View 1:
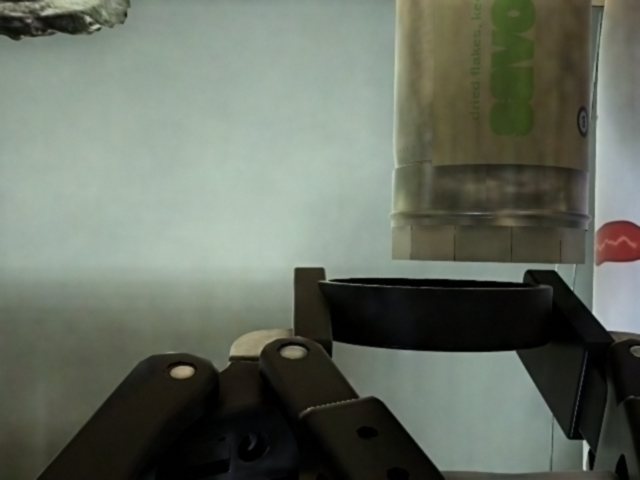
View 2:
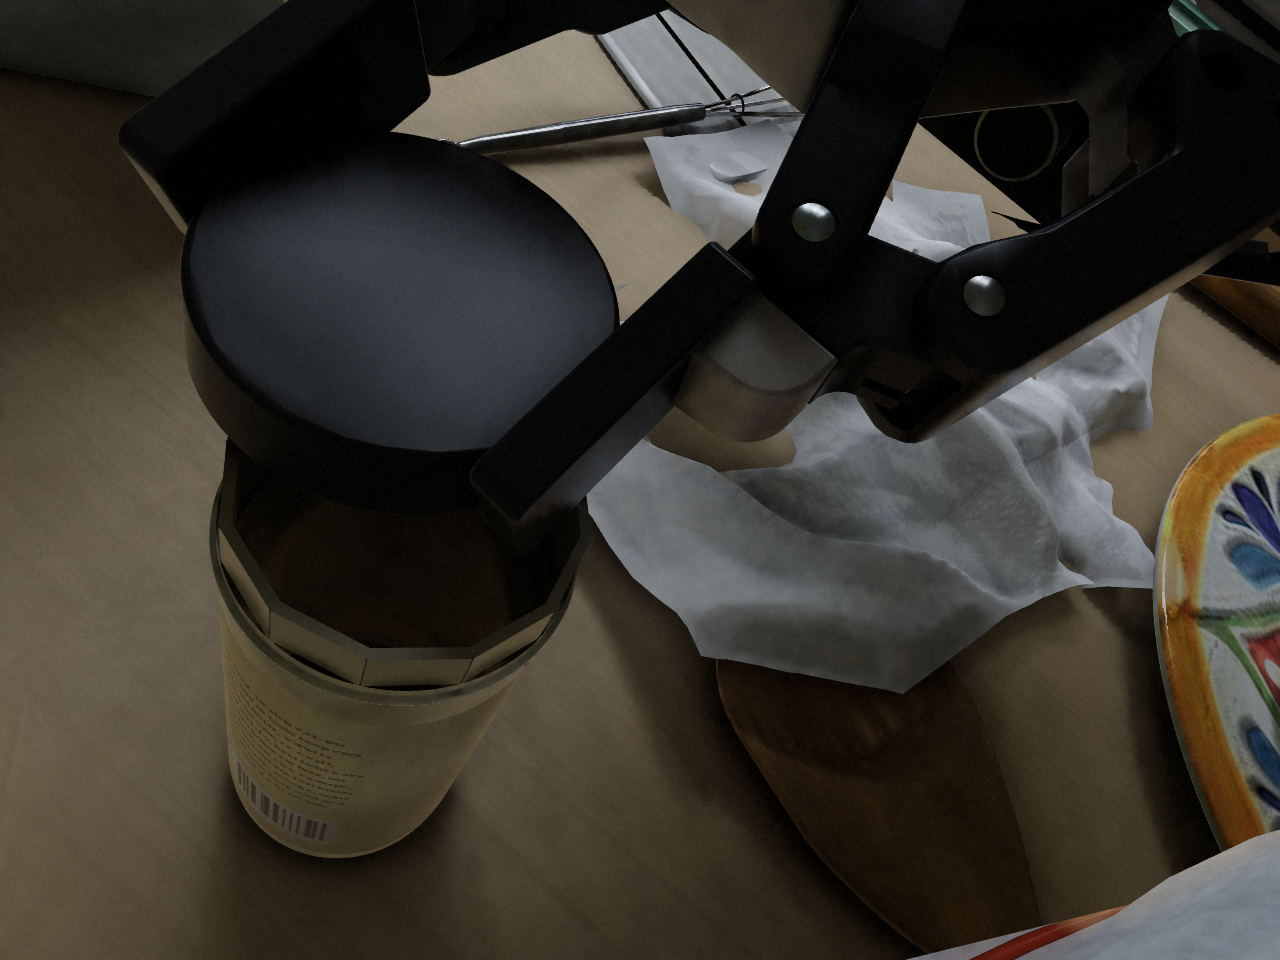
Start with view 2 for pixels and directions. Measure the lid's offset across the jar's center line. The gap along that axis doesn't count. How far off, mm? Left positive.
5 mm
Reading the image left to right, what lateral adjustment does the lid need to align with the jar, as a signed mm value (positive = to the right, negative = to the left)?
+5 mm
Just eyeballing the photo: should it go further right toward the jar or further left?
It should go further right.
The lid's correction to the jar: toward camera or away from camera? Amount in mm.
Toward camera, 18 mm.
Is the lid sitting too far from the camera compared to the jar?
Yes
